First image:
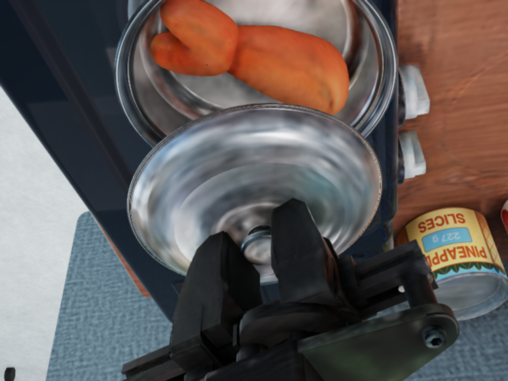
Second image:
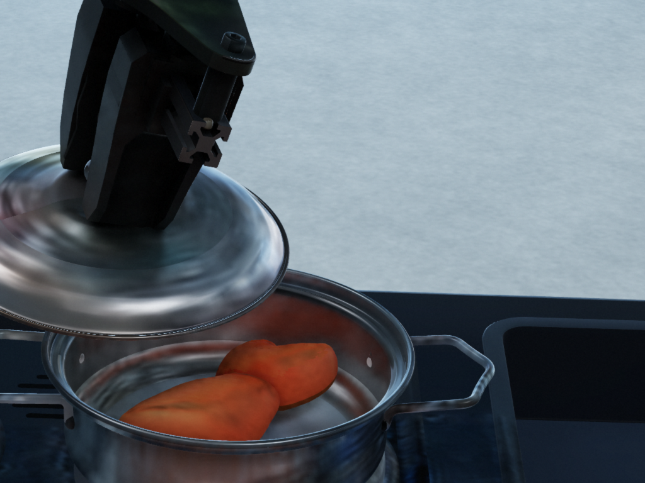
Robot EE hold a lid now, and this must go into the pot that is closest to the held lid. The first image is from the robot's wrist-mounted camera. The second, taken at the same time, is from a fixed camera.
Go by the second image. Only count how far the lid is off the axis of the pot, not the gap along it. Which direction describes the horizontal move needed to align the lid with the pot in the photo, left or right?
Right
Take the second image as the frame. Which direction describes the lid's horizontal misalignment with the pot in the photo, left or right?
Left
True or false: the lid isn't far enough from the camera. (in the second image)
False
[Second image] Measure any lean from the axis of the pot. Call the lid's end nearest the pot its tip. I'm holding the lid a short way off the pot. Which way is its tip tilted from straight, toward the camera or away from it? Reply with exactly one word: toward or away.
away
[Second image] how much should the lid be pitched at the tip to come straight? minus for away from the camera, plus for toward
+5.9°
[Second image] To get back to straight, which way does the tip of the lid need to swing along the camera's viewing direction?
Toward the camera
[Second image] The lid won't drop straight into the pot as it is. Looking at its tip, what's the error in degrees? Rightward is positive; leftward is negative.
-4.1°
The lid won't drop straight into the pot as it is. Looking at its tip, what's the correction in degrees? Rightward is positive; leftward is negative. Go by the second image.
+4.1°
